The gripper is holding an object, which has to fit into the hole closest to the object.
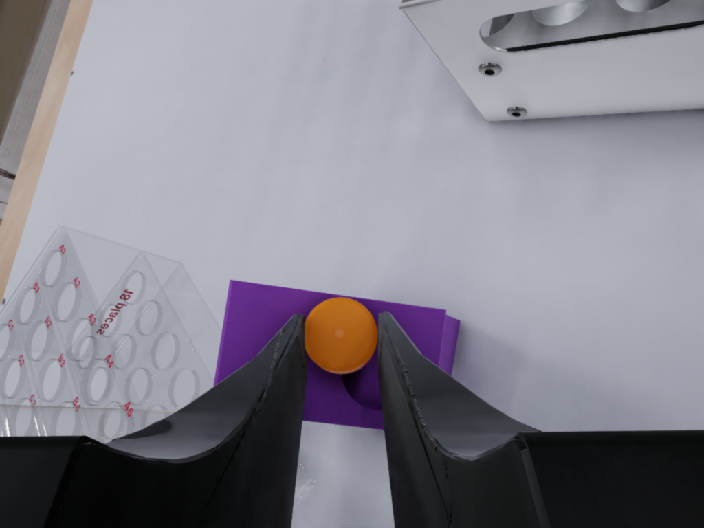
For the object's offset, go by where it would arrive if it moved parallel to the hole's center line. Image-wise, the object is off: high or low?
High
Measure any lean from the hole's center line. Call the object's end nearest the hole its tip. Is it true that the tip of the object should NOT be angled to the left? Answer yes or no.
no
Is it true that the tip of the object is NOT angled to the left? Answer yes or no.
yes
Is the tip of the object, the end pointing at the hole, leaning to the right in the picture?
Yes
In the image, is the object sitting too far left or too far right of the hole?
Left
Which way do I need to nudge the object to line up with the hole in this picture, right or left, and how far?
Right, 12.2 mm
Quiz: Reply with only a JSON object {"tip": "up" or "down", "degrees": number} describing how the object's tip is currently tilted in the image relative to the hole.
{"tip": "down", "degrees": 11}
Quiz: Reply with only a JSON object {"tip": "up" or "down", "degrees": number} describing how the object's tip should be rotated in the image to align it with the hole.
{"tip": "up", "degrees": 11}
